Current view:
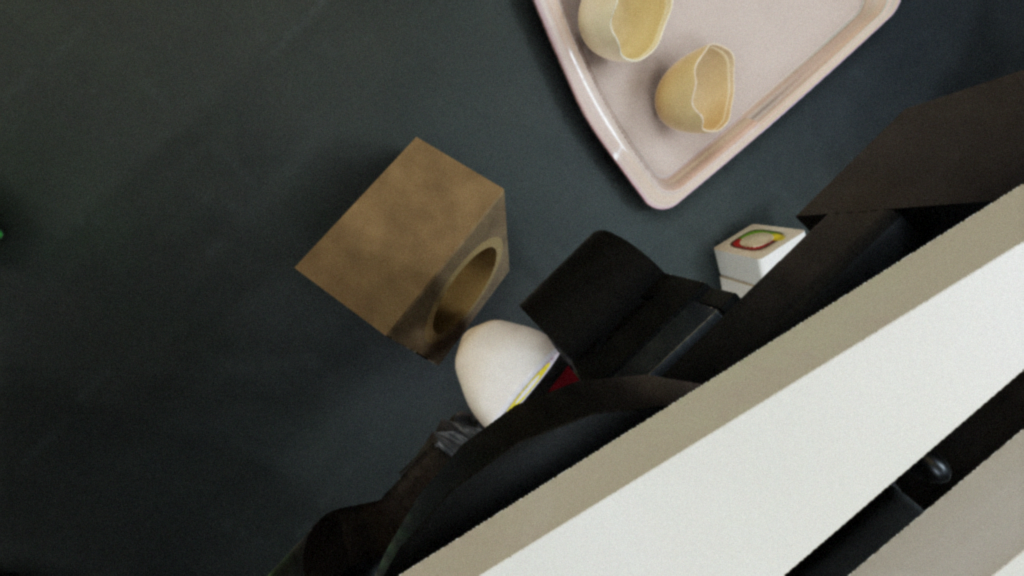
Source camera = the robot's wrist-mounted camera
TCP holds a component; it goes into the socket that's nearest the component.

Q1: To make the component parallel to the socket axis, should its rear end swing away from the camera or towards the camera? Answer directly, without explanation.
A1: Away

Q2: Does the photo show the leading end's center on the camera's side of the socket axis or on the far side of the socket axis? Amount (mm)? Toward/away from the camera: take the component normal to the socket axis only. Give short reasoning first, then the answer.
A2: Leading end at (465, 333), socket at (466, 291)
Gap along the axis ≈ 9.3 mm
Pushed straight in, it lands at (446, 319)
Its miss has a component of 0.3 px towards the camera
Scale that way ≈ 0.74 px/mm
Offset = 0.3 / 0.74 = 0.4 mm
Answer: Camera's side, 0.4 mm

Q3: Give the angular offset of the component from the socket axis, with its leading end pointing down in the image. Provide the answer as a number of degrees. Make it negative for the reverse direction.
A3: -6

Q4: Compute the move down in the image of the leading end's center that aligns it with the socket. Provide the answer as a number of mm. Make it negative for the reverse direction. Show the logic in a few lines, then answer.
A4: Leading end at (465, 333), socket at (466, 291)
Gap along the axis ≈ 9.3 mm
Pushed straight in, it lands at (446, 319)
Its miss has a component of 34.8 px down in the image
Scale that way ≈ 2.59 px/mm
Offset = 34.8 / 2.59 = 13.4 mm
Answer: -13.4
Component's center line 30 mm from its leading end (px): (524, 386)
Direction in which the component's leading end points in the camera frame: [-0.74, -0.61, 0.28]
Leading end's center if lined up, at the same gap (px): (485, 304)
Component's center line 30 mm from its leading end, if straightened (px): (530, 379)
